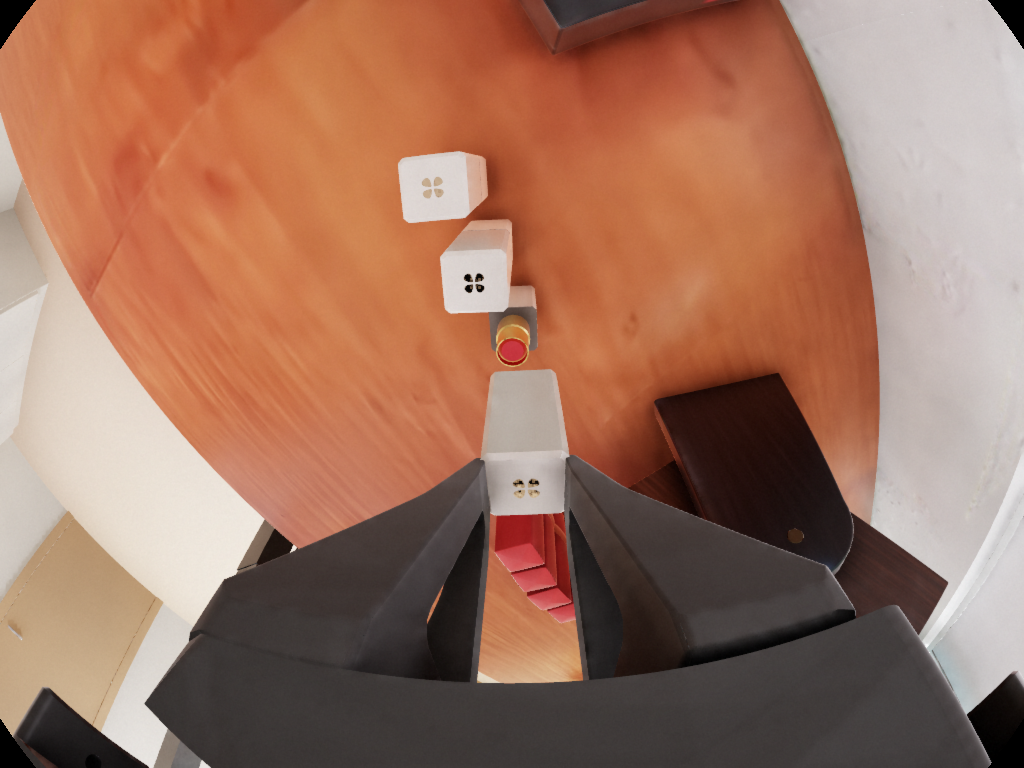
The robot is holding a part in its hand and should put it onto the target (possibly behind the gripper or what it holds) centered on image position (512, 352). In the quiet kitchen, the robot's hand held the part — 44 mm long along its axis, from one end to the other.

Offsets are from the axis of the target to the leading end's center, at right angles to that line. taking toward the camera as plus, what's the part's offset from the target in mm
-1.9 mm
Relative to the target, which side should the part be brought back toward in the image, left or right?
Left
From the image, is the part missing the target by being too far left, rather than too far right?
No
